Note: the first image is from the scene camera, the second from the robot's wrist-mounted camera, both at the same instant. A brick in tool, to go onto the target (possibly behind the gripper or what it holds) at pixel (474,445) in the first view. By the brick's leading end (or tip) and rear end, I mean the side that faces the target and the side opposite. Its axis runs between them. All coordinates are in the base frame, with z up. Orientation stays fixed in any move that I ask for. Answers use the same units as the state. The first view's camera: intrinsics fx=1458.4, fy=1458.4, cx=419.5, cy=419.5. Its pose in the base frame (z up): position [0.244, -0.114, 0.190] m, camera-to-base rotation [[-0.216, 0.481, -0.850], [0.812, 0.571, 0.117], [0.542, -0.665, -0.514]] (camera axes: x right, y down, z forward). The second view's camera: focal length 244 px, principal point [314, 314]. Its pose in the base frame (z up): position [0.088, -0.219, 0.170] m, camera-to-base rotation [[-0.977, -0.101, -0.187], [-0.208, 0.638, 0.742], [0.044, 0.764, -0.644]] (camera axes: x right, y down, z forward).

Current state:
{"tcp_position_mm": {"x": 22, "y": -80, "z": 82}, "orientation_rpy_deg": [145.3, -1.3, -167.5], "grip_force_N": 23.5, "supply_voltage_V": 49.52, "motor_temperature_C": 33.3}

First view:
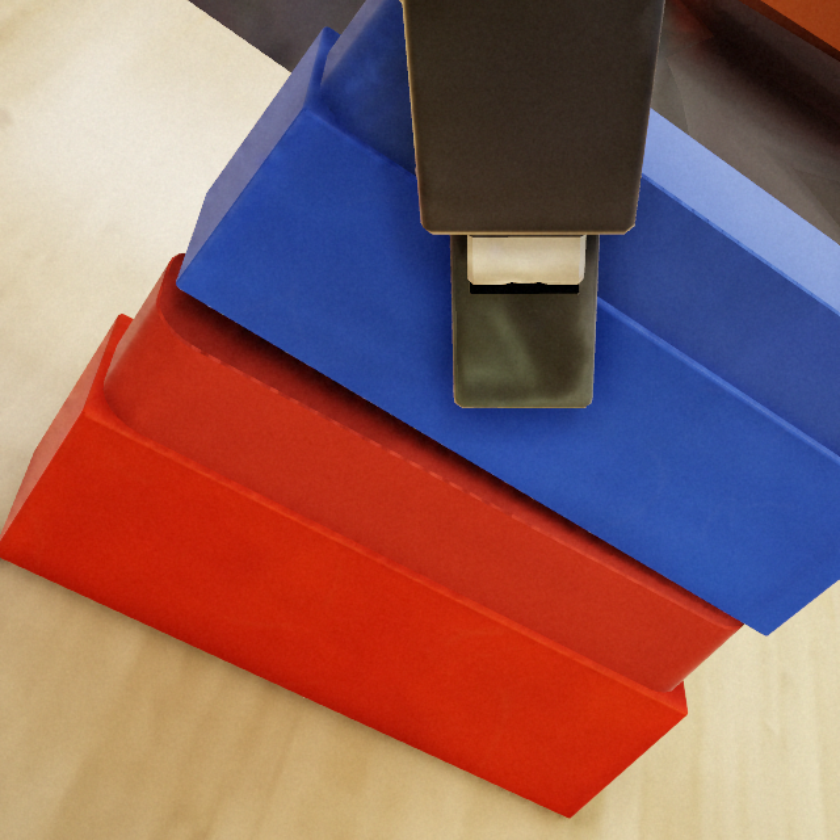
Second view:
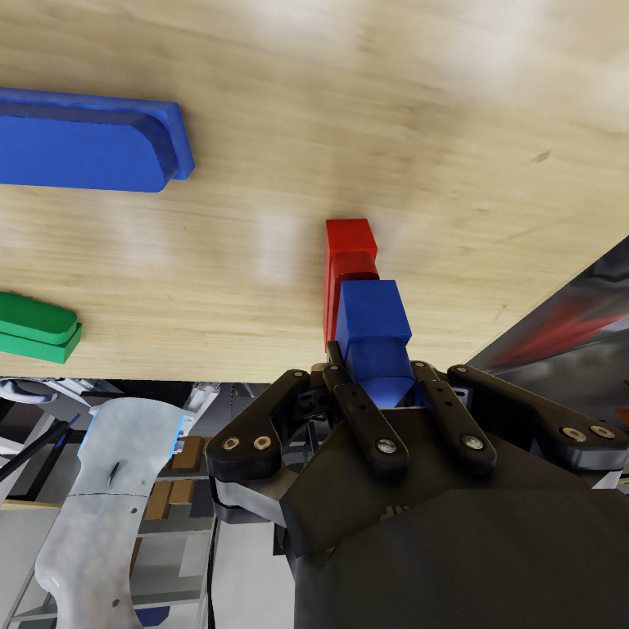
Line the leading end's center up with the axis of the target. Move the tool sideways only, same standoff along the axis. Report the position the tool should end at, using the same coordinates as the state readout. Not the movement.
{"x": 27, "y": -81, "z": 82}
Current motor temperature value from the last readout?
33.3 C
